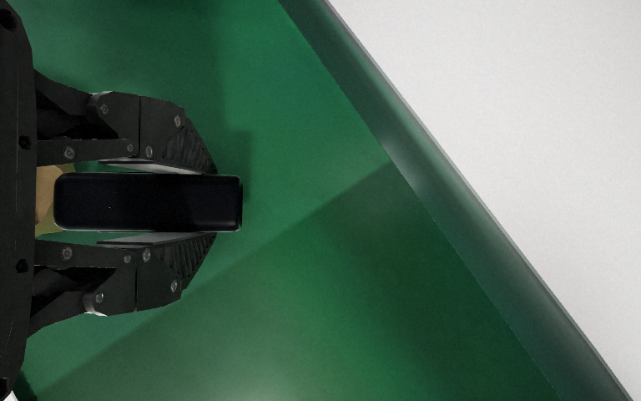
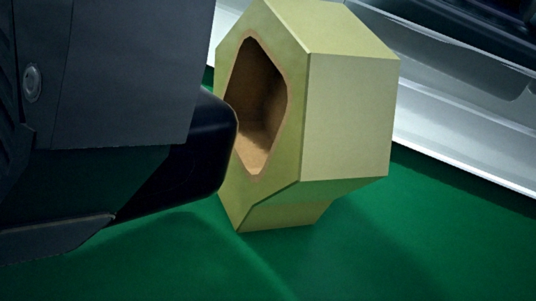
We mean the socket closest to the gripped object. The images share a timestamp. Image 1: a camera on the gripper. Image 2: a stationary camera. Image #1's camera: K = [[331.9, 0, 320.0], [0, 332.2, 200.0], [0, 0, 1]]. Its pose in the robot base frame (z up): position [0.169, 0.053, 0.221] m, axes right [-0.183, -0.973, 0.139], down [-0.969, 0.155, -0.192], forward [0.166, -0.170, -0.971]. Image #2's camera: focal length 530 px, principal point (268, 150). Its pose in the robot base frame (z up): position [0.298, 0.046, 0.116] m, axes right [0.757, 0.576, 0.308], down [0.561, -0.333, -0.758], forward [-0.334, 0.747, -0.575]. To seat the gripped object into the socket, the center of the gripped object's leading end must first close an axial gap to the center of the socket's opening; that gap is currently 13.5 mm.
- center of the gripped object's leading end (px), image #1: (69, 201)
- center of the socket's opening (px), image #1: (31, 193)
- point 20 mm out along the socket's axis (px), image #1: (69, 205)
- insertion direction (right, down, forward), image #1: [-0.94, -0.32, -0.07]
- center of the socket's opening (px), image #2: (250, 105)
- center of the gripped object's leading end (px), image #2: (205, 133)
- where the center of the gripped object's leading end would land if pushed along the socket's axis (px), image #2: (244, 132)
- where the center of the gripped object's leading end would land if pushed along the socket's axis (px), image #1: (45, 193)
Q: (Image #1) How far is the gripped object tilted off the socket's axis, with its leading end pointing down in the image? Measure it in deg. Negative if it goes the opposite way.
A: 17
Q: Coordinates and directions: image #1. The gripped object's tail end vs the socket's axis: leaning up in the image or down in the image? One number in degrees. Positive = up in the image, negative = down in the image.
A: 17
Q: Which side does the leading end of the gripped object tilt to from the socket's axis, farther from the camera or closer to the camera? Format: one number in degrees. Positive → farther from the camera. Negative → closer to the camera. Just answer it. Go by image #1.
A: 5
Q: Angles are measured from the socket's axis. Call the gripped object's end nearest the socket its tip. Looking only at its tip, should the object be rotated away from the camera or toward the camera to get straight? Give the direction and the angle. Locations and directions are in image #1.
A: Toward the camera, 5°
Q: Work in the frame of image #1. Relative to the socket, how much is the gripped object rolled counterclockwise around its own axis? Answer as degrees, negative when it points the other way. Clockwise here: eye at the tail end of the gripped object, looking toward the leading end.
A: 9
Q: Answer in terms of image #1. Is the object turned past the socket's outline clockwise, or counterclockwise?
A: counterclockwise
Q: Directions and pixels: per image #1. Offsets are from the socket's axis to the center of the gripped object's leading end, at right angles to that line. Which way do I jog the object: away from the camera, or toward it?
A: toward
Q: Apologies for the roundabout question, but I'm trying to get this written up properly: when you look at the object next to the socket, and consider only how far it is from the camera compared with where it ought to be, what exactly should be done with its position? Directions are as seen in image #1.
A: Move it closer to the camera
